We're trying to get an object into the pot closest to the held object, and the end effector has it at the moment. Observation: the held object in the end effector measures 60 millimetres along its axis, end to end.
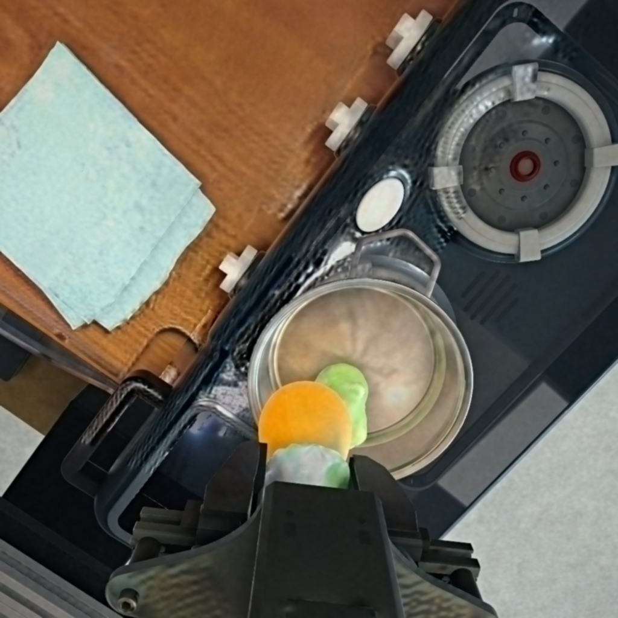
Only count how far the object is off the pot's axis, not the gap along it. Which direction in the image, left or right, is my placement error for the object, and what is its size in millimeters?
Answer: Left, 25.0 mm

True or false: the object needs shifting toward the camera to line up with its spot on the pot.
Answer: True

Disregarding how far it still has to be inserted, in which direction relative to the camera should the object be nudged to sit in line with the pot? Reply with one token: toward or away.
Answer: toward
